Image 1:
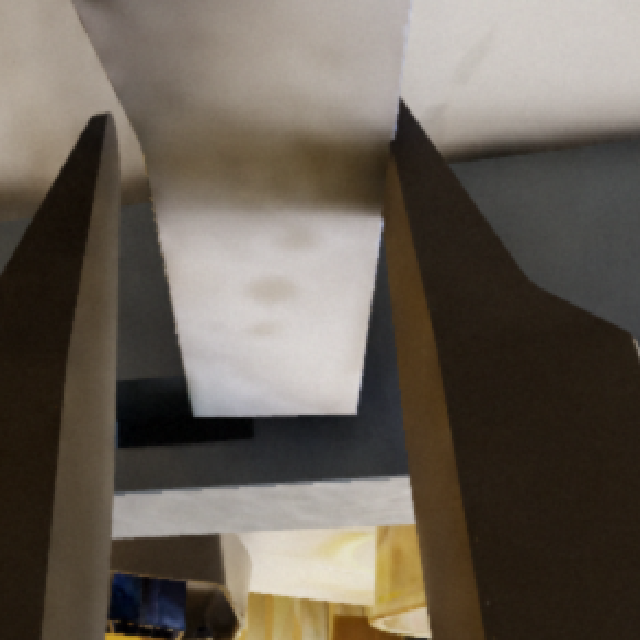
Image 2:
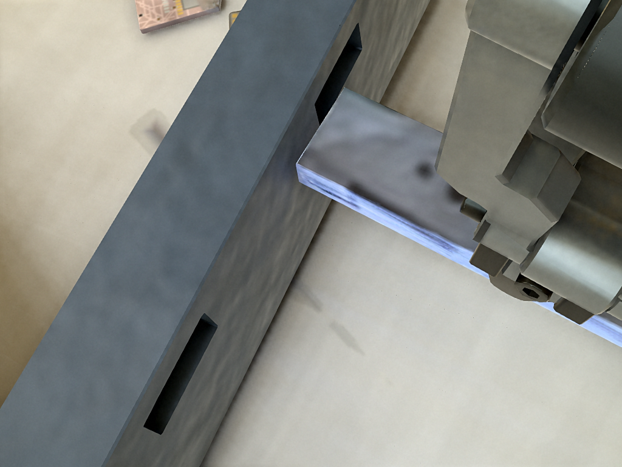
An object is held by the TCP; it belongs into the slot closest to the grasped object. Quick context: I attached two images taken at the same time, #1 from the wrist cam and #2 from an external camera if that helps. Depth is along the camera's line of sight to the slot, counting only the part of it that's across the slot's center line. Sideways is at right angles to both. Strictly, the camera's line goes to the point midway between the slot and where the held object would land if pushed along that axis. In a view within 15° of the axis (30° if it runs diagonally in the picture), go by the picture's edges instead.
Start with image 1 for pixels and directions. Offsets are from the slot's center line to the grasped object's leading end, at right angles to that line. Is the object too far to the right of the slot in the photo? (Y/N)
Y
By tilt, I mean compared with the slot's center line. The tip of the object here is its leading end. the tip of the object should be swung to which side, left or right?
right
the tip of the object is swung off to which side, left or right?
left
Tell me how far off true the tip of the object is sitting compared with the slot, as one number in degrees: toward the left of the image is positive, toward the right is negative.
6.1°
